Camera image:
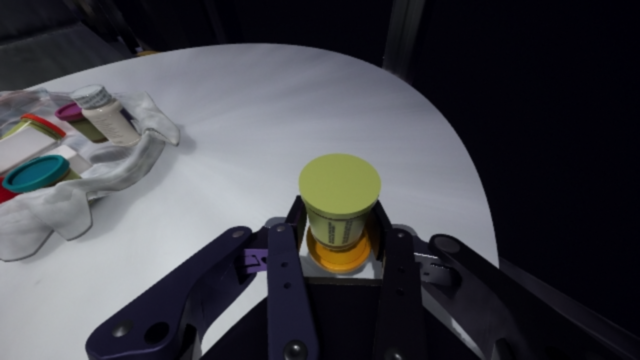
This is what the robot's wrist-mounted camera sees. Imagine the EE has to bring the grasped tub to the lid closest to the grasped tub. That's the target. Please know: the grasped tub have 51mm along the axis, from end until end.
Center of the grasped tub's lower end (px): (336, 226)
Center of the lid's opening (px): (338, 235)
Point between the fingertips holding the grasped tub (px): (336, 208)
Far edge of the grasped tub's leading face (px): (336, 206)
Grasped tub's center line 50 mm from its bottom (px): (338, 181)
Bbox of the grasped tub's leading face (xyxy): [311, 206, 361, 250]
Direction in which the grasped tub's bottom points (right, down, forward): [0.03, 0.68, 0.73]
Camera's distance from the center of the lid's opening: 16.4 cm
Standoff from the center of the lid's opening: 8.2 mm
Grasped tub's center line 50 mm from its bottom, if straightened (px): (337, 183)
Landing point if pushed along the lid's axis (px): (335, 231)
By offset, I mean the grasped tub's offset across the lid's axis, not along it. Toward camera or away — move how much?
3.3 mm toward the camera.
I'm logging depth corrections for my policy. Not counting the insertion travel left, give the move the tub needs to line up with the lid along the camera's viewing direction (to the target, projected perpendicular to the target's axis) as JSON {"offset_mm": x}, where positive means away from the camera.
{"offset_mm": -3.3}
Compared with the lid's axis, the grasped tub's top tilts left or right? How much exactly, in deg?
Right, 1°
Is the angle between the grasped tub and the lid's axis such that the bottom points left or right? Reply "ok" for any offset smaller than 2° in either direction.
ok
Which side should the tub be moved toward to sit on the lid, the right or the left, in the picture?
right
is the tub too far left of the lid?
yes
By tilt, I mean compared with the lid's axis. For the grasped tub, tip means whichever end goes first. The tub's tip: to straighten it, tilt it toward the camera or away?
Away, by 2°.
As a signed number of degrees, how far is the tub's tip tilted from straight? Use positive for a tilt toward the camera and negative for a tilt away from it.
+2°
